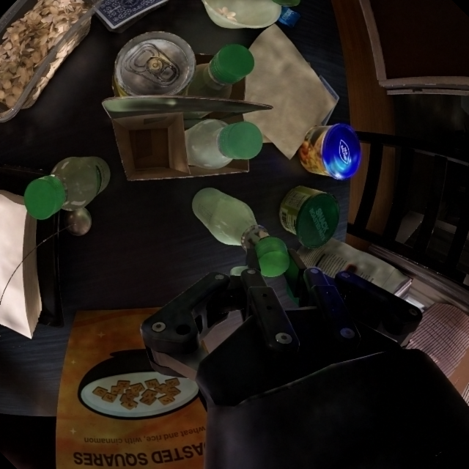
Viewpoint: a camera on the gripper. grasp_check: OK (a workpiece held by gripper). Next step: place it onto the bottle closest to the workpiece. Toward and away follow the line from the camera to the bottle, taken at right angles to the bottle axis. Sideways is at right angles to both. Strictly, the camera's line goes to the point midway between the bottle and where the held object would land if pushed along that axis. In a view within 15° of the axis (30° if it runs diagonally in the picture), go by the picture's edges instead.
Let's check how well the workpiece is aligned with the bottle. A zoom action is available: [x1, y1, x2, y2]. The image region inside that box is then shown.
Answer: [230, 190, 330, 290]
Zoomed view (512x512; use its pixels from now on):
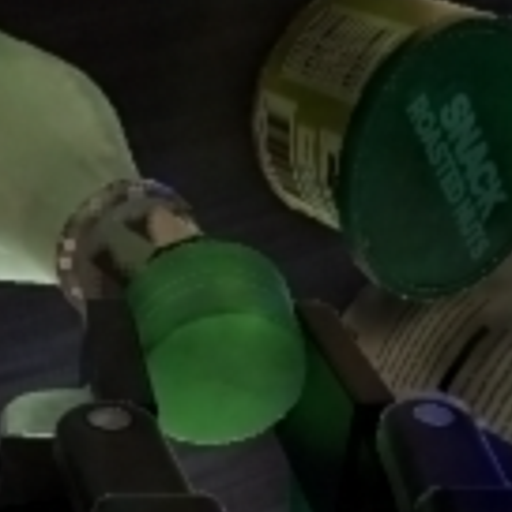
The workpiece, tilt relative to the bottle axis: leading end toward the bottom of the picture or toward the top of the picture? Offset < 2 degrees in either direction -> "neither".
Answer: up
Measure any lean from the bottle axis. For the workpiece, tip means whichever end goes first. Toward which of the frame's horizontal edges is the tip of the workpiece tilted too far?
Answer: Toward the top edge
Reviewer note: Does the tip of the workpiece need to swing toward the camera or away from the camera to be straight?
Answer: The tip needs to swing 10° toward the camera.
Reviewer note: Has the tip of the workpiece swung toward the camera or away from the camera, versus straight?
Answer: The tip has swung 10° away from the camera.
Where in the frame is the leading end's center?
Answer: (202, 306)
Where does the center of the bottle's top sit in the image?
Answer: (184, 295)
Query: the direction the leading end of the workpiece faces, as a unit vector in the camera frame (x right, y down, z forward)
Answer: [-0.03, -0.53, 0.85]
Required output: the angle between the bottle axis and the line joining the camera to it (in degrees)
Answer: 40
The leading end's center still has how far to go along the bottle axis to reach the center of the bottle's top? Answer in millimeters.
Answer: 5.3 mm
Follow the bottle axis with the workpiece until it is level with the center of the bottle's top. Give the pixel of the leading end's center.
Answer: (184, 292)
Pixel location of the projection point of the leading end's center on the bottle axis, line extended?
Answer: (201, 308)
